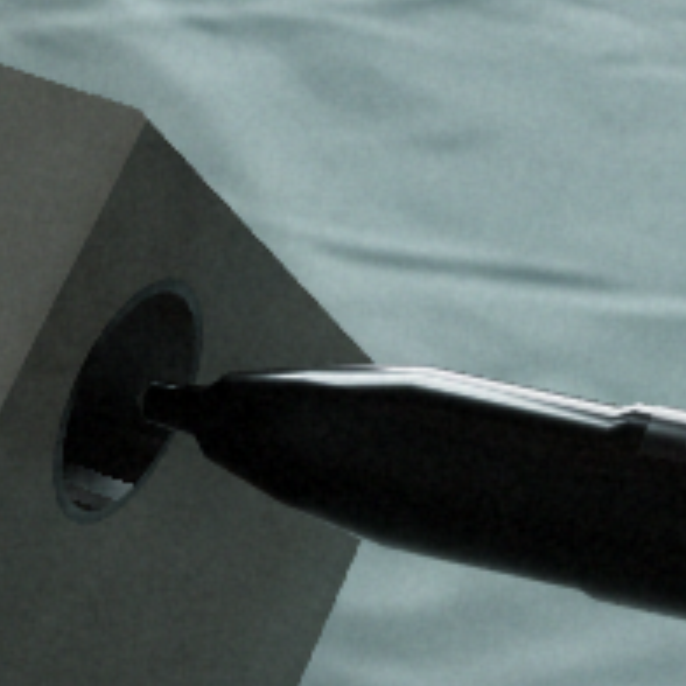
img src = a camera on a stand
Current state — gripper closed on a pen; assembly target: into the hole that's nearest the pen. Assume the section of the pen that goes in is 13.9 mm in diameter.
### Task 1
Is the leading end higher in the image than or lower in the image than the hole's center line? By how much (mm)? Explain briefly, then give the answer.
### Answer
Leading end at [135, 397], hole at [132, 400]
Gap along the axis ≈ 0.3 mm
Pushed straight in, it lands at [132, 396]
Its miss has a component of 4.1 px up in the image
Scale that way ≈ 13.47 px/mm
Offset = 4.1 / 13.47 = 0.3 mm
Answer: higher, 0.3 mm

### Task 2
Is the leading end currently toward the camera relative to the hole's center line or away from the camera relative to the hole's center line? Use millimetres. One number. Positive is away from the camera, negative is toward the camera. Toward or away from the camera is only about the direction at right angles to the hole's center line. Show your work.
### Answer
Leading end at [135, 397], hole at [132, 400]
Gap along the axis ≈ 0.3 mm
Pushed straight in, it lands at [132, 396]
Its miss has a component of 1.1 px toward the camera
Scale that way ≈ 5.79 px/mm
Offset = 1.1 / 5.79 = 0.2 mm
Answer: -0.2
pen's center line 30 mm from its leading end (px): [515, 479]
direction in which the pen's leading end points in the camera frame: [-0.98, -0.19, 0.09]
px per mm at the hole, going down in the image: 13.5
